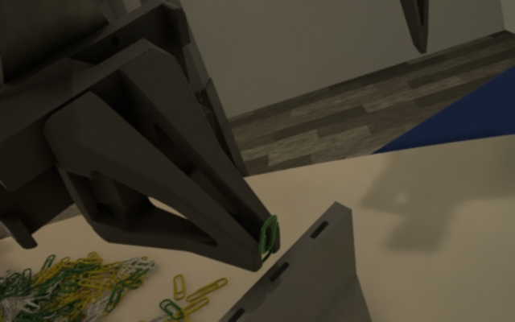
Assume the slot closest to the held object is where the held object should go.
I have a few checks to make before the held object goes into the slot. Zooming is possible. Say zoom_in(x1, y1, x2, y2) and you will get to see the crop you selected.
zoom_in(190, 180, 310, 300)
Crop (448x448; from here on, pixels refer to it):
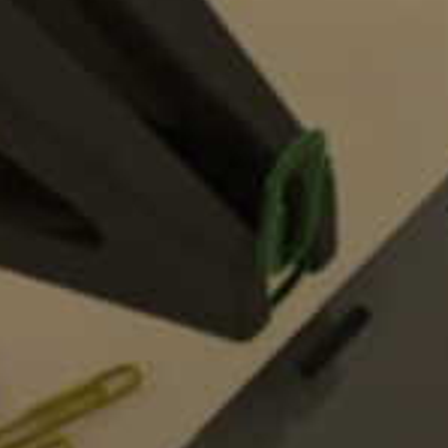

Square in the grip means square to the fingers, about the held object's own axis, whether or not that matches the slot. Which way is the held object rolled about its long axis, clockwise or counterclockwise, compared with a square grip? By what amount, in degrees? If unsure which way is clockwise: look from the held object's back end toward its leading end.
Counterclockwise, 1 degree

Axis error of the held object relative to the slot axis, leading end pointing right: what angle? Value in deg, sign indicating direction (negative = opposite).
-10

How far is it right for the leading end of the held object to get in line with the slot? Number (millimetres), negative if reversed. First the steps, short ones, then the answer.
Leading end at (280, 297), slot at (333, 341)
Gap along the axis ≈ 5.7 mm
Pushed straight in, it lands at (290, 333)
Its miss has a component of 39.9 px left
Scale that way ≈ 10.82 px/mm
Offset = 39.9 / 10.82 = 3.7 mm
Answer: 3.7

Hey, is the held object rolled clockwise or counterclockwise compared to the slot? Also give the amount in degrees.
Counterclockwise, 1 degree

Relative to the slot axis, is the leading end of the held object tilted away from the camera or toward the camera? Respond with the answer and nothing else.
Away

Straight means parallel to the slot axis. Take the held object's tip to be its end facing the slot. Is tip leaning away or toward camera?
away

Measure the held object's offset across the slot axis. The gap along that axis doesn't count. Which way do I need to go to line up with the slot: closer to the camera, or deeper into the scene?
Closer to the camera.
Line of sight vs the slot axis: 36 degrees
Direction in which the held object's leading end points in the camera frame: [-0.05, 0.58, 0.81]
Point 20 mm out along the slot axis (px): (300, 204)
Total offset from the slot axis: 4.2 mm
